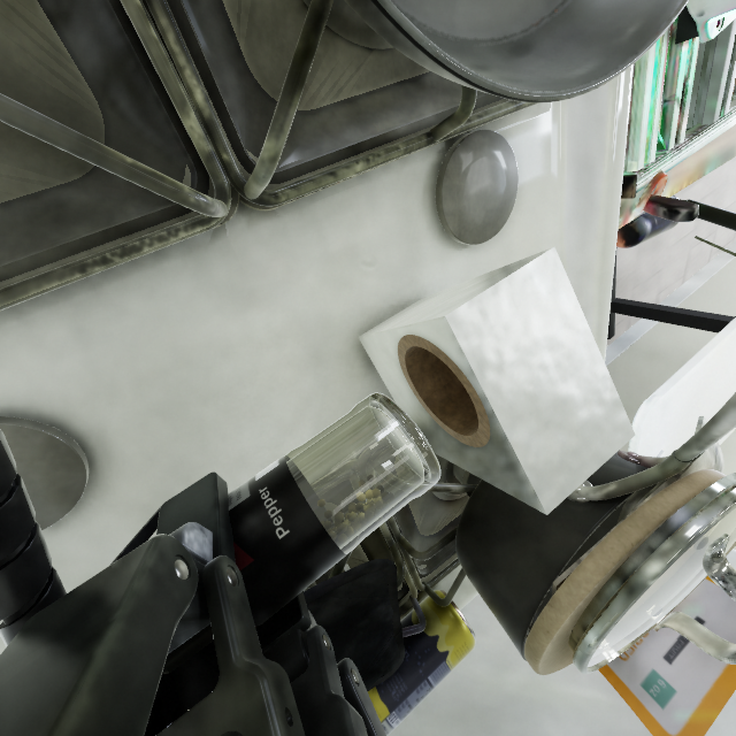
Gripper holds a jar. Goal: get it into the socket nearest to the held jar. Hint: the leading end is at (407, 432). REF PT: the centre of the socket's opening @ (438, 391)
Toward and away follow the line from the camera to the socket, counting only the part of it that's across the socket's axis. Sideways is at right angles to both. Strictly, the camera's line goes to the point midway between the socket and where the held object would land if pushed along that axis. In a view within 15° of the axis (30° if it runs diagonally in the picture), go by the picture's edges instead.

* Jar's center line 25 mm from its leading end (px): (358, 470)
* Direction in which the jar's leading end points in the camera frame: [0.81, -0.54, 0.24]
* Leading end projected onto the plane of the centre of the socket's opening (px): (451, 401)
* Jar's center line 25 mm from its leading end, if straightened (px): (357, 468)
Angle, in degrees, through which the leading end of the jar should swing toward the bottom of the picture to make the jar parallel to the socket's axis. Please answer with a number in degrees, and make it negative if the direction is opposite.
1
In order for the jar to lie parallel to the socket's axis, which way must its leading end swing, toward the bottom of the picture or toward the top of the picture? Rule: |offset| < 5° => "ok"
ok
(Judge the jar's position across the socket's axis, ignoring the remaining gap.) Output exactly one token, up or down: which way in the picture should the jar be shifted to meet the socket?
up
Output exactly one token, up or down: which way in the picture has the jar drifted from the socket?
down
